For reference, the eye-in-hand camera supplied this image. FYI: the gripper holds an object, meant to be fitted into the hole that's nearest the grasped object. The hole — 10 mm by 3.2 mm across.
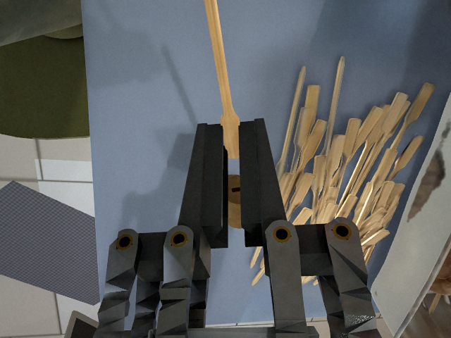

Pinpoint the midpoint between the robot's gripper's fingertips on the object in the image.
(232, 141)

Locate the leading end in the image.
(235, 156)

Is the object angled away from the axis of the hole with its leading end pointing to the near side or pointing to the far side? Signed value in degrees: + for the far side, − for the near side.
4

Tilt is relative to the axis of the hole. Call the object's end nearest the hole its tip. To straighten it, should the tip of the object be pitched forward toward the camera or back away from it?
The tip should be pitched forward toward the camera.

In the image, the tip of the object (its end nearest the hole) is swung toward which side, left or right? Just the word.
right

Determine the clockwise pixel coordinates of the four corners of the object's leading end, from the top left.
(227, 155), (244, 155), (243, 158), (227, 158)

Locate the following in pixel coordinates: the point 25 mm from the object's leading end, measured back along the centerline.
(230, 124)

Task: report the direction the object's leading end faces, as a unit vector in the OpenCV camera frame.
[0.13, 0.59, 0.80]

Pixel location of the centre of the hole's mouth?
(239, 189)

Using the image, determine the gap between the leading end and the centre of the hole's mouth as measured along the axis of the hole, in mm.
29.3 mm

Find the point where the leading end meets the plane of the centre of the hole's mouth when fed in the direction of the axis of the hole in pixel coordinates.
(235, 189)

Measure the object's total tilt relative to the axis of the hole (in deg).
7°
